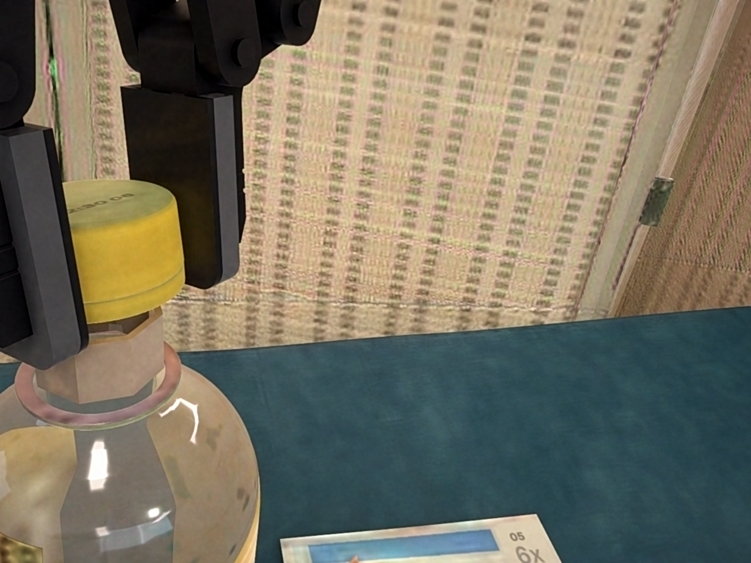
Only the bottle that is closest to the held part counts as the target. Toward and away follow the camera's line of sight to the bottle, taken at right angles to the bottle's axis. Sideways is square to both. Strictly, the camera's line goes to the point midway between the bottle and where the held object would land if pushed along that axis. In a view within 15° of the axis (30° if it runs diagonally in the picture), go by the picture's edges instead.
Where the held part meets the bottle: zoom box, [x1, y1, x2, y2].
[0, 120, 290, 410]
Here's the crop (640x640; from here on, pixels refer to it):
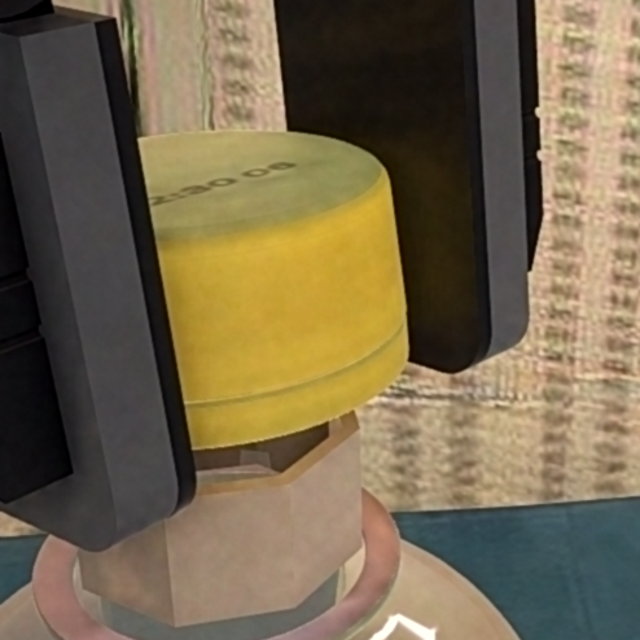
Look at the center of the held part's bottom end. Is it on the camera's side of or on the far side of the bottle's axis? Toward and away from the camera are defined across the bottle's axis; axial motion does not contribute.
camera's side
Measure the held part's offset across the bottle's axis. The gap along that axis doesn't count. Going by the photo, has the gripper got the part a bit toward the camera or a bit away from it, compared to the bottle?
A bit toward the camera, 1 mm.
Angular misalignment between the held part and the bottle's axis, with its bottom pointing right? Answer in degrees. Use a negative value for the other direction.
4
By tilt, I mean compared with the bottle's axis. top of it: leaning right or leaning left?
left
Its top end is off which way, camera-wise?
Away from the camera.
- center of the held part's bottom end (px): (225, 370)
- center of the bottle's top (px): (212, 413)
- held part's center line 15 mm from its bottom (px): (198, 201)
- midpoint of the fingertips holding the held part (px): (252, 341)
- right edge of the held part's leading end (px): (408, 346)
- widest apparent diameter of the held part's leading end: 385 px
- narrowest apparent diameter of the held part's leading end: 140 px
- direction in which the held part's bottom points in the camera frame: [-0.02, 0.91, 0.40]
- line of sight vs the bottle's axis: 56°
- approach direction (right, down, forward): [-0.14, 0.85, 0.51]
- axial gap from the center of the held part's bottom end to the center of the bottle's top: 5 mm
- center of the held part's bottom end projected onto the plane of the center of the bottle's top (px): (229, 421)
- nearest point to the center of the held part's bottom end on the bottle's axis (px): (208, 362)
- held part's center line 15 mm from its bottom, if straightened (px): (214, 212)
